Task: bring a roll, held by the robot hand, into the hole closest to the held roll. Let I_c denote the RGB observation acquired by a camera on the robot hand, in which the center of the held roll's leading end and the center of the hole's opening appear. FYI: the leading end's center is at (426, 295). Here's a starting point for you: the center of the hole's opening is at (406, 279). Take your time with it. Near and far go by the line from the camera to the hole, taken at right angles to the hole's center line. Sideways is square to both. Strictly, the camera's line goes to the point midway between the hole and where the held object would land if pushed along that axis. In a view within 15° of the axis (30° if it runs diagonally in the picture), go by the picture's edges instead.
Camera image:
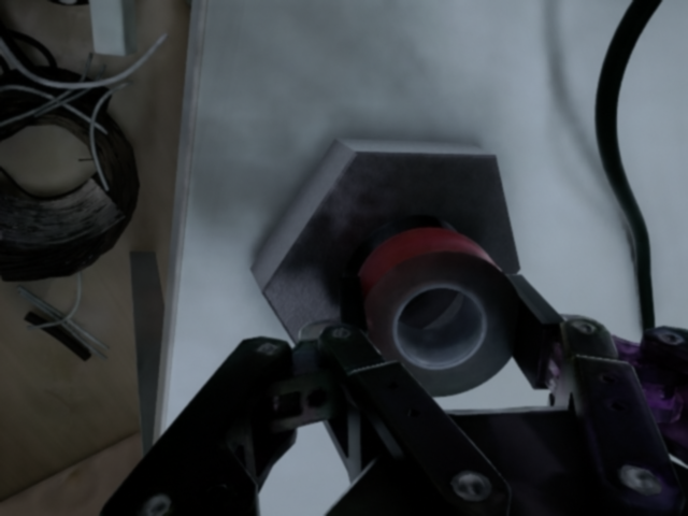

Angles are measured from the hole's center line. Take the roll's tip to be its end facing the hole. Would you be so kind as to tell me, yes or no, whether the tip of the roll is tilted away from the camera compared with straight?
Yes
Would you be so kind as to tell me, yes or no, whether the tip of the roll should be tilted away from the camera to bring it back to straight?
No
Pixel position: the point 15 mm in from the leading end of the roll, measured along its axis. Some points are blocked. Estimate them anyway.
(434, 313)
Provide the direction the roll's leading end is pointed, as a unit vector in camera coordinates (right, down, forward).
[-0.02, -0.34, 0.94]
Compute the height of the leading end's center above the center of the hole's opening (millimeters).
13.4
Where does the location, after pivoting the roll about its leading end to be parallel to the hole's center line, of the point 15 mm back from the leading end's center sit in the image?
(449, 317)
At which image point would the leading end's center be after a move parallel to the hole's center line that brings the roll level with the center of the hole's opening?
(408, 277)
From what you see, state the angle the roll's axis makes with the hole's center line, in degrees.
22
